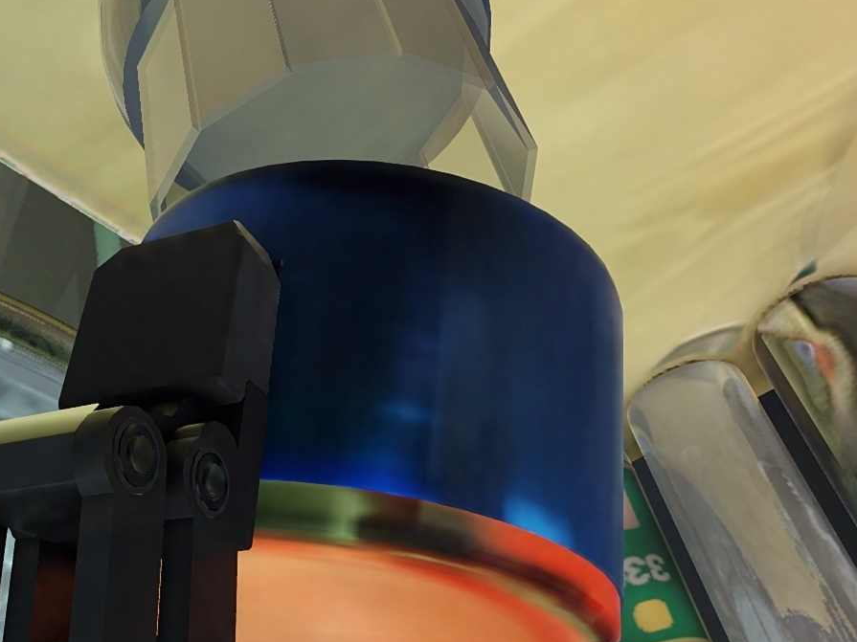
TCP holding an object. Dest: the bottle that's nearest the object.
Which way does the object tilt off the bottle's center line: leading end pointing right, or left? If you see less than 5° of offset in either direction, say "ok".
Right
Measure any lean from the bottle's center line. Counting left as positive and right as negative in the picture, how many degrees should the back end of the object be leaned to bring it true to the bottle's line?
-20°
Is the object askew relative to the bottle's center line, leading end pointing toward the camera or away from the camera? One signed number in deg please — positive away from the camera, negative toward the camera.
-7
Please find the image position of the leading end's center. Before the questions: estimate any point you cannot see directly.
[372, 306]
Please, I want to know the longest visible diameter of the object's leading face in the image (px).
486 px
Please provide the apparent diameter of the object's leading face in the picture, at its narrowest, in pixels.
247 px
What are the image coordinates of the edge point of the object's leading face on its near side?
[318, 157]
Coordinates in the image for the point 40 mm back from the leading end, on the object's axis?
[335, 620]
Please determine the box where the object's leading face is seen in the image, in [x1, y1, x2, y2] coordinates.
[137, 158, 621, 410]
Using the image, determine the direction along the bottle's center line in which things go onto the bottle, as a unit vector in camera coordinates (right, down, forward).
[-0.17, -0.69, 0.71]
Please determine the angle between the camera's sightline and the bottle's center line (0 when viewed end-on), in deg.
46°
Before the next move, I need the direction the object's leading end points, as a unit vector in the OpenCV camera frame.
[0.14, -0.81, 0.57]
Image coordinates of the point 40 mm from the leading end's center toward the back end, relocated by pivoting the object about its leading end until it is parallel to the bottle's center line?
[454, 593]
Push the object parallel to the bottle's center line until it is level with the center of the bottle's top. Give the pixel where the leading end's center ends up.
[346, 213]
